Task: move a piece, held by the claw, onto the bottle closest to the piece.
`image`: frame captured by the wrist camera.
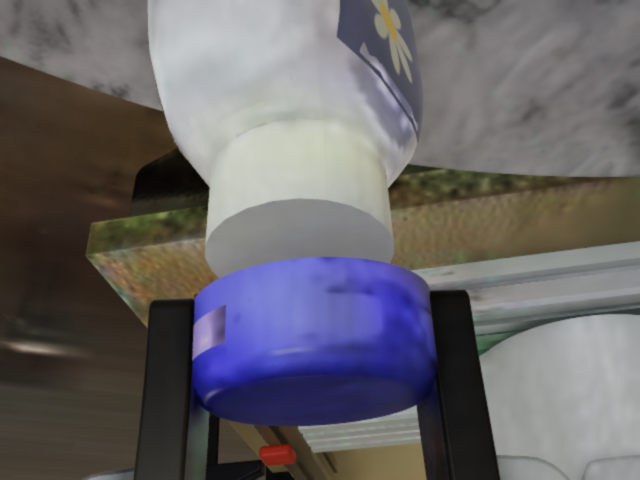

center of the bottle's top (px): [300, 255]
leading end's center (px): [311, 302]
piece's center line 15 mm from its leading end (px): [316, 389]
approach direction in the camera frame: [-0.04, -0.83, 0.56]
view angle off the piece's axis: 69°
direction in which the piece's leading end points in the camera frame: [-0.05, -0.89, 0.45]
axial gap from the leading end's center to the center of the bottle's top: 1.5 cm
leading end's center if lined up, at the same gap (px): [302, 325]
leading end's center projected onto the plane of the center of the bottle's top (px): [309, 230]
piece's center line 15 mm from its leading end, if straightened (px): [315, 385]
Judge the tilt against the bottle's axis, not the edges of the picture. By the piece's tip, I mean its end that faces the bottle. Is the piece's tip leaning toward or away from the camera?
It's leaning toward the camera.
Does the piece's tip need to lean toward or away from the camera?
It needs to lean away from the camera.
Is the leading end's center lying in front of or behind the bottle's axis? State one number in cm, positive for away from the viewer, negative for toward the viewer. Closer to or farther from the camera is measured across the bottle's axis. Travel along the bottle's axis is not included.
-0.8
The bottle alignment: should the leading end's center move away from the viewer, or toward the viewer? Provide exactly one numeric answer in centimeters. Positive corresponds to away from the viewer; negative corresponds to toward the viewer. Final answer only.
0.8
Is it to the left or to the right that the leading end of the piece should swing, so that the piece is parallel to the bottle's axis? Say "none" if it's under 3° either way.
none
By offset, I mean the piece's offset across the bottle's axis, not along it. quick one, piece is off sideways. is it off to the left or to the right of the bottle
to the right
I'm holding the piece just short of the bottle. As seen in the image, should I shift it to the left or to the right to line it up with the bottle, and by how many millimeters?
To the left, 2 mm
